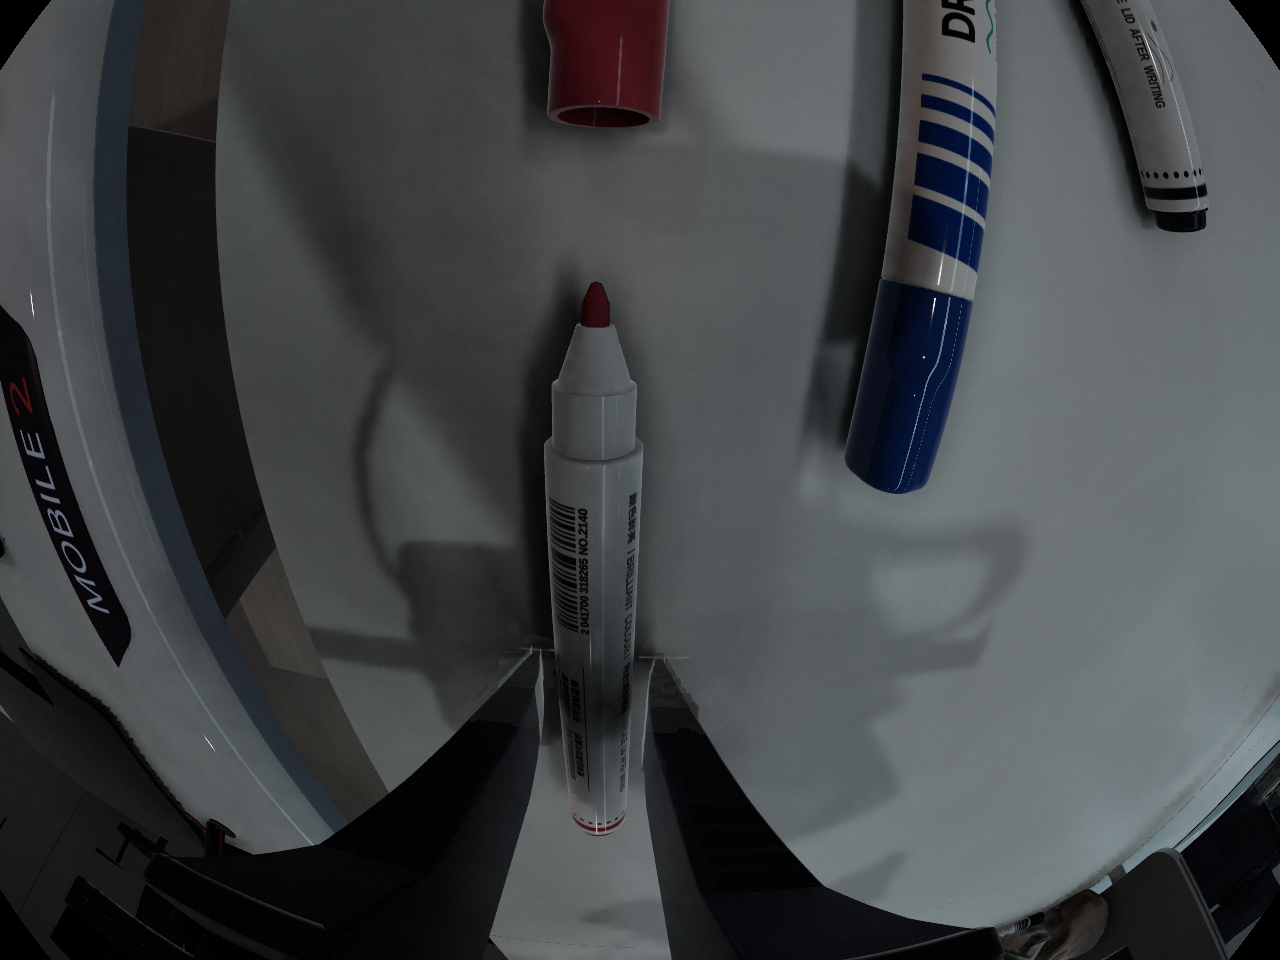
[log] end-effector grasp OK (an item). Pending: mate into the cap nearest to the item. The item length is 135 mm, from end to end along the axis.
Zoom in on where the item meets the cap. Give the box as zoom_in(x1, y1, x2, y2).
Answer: zoom_in(320, 30, 800, 510)
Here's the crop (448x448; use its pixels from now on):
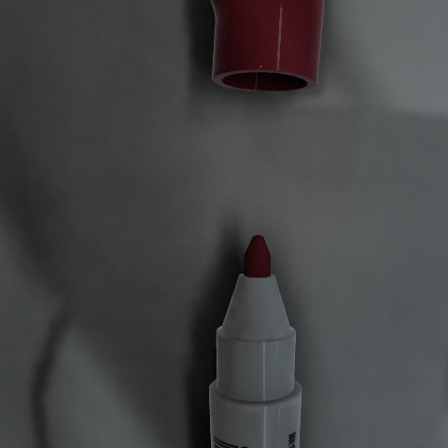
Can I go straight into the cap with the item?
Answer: Yes. It's lined up and straight, so slide it straight in.
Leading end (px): (258, 234)
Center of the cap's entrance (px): (264, 82)
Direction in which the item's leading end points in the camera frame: [0.04, -0.90, -0.44]
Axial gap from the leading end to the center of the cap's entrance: 23.0 mm
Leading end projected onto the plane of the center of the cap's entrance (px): (267, 79)
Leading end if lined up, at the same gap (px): (256, 233)
